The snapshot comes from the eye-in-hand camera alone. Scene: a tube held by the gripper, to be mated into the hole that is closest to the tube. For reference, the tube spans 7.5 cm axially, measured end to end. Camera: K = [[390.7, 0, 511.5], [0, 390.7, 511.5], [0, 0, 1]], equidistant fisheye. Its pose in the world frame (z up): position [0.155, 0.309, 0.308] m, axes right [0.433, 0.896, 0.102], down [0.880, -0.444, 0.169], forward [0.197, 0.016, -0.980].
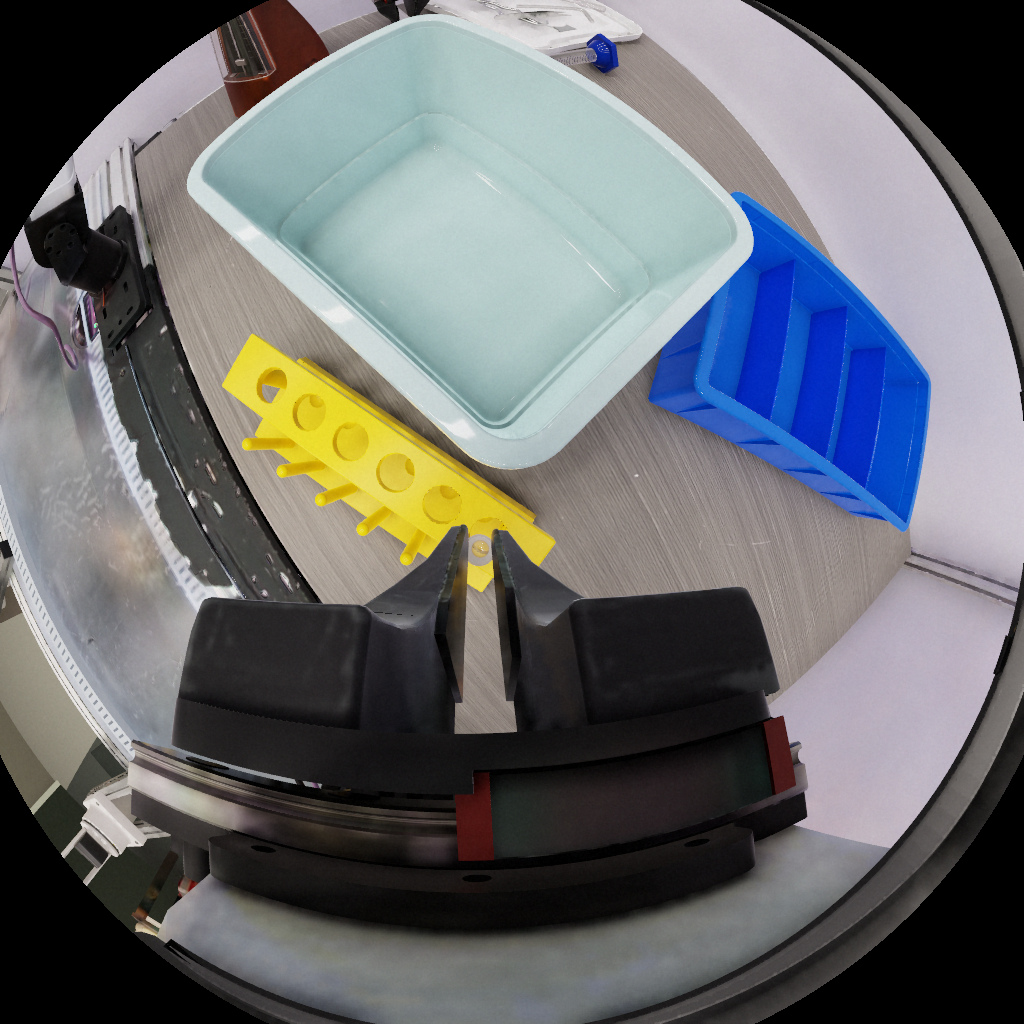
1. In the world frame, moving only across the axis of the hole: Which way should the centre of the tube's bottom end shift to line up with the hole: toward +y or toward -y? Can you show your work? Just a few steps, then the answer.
Move to the right ≈ 5.0 mm, along [0.43, 0.90, 0.00]
Move toward the bottom of the picture ≈ -6.8 mm, along [0.90, -0.43, 0.00]
y: 5.0 × 0.9 + -6.8 × -0.43 = 7.4 mm
Final answer: +y

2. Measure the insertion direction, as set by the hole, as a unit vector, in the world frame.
[0.00, 0.00, -1.00]

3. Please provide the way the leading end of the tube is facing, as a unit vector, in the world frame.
[0.24, -0.09, -0.97]

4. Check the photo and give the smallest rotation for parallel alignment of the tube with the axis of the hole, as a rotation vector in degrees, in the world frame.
[5, 14, 0]

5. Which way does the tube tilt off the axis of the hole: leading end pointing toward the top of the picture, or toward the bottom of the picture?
down

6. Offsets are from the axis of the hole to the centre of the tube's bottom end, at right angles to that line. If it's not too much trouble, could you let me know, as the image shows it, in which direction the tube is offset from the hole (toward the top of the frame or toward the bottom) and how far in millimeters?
Toward the bottom of the frame, 6.8 mm

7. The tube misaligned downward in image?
Yes

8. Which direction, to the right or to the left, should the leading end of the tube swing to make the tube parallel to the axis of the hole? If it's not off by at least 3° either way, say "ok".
ok

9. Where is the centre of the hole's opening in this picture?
(489, 536)

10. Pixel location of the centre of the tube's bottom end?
(480, 548)

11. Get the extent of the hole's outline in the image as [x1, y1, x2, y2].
[469, 517, 508, 554]

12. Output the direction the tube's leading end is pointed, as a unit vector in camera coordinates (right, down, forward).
[-0.07, 0.09, 0.99]

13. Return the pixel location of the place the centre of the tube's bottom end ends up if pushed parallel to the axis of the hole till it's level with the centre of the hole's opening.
(480, 547)
